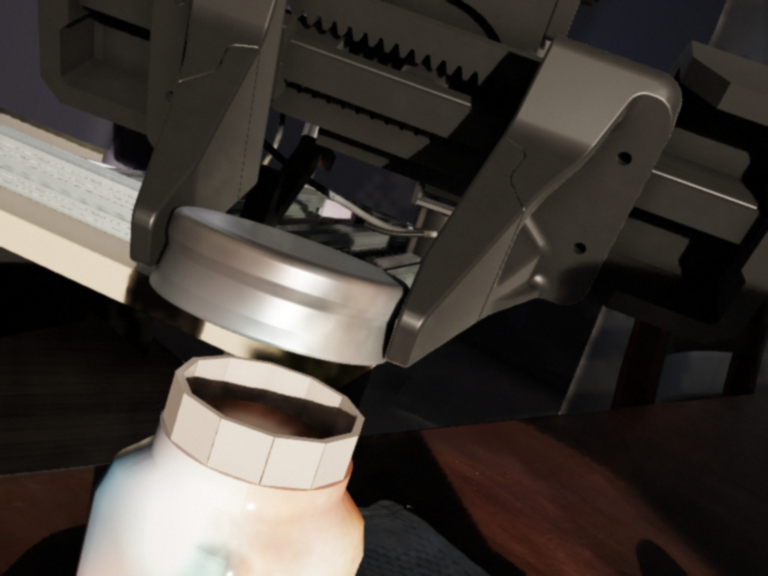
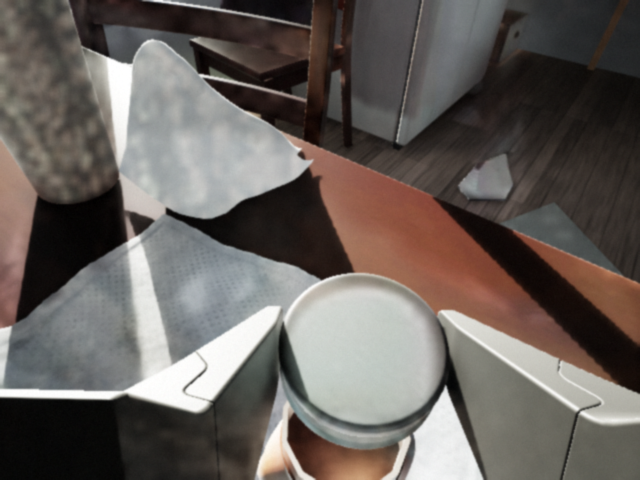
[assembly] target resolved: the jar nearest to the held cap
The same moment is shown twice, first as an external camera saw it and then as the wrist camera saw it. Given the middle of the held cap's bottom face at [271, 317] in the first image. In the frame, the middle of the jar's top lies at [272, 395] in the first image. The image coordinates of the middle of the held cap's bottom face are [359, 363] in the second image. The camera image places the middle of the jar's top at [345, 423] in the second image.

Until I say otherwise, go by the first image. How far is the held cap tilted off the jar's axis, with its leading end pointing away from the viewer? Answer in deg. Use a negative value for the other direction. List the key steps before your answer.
Leading end at [271, 317]
10 mm back along its center line: [290, 262]
If it were straight, that would be at [289, 262]
The difference has a component of 1.0 px away from the viewer
At about 1.2 px/mm, that's 1.0 / 1.2 = 0.8 mm
Its tail end leans asin(0.8 / 10) = 5° that way, so its leading end points toward the viewer
Answer: -5
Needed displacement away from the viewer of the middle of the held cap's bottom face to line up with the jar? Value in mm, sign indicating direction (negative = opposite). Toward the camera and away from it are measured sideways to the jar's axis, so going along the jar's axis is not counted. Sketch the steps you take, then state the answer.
The first image: leading end at [271, 317], jar at [272, 395]
The second image: leading end at [359, 363], jar at [345, 423]
Let g be the gap along the axis, d the offset away from the first image's camera, and s the offset to the right in the first image
s ≈ -4.3 mm
In the first image it looks 12.4 mm out along the axis: 0.93 g + 0.36 d + 0.01 s = 12.4
In the second image it looks 15.2 mm out along the axis: 0.37 g - 0.85 d - 0.38 s = 15.2
Solving: g = 16.7 mm, d = -8.7 mm
Answer: 8.7
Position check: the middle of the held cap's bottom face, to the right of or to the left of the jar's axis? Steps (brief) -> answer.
Leading end at [271, 317], jar at [272, 395]
Gap along the axis ≈ 16.7 mm
Pushed straight on, it lands at [244, 405]
Its miss has a component of 24.0 px to the left
Scale that way ≈ 5.6 px/mm
Offset = 24.0 / 5.6 = 4.3 mm
Answer: left
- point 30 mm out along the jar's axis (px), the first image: [321, 243]
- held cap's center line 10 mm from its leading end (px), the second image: [362, 345]
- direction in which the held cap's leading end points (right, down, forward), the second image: [-0.02, 0.65, 0.76]
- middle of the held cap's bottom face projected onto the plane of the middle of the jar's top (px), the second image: [353, 391]
